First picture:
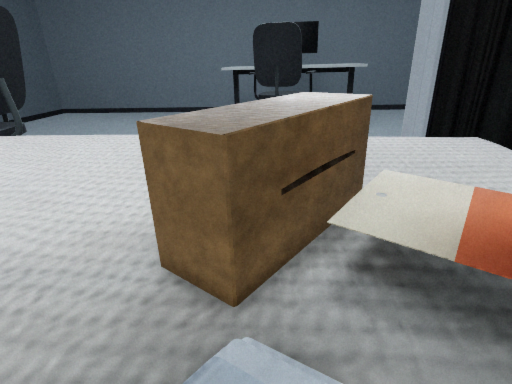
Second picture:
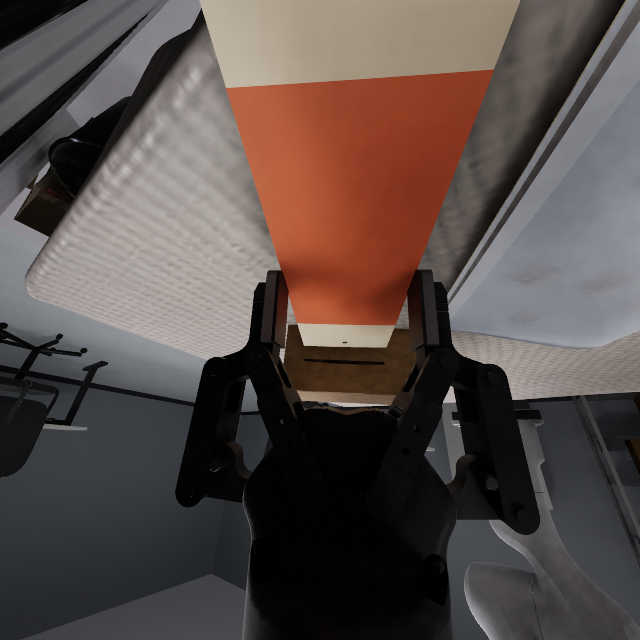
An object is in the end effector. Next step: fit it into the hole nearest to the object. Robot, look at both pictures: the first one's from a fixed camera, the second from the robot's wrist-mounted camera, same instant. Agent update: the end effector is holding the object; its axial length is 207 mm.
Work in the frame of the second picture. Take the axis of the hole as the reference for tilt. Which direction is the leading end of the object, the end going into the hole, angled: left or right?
right
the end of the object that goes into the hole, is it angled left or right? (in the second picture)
right
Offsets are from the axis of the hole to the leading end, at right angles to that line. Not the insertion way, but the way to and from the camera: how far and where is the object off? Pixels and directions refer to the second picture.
7.6 mm too far from the camera
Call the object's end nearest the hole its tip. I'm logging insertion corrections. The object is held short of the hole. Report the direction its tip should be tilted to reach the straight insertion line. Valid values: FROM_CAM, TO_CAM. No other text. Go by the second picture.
FROM_CAM
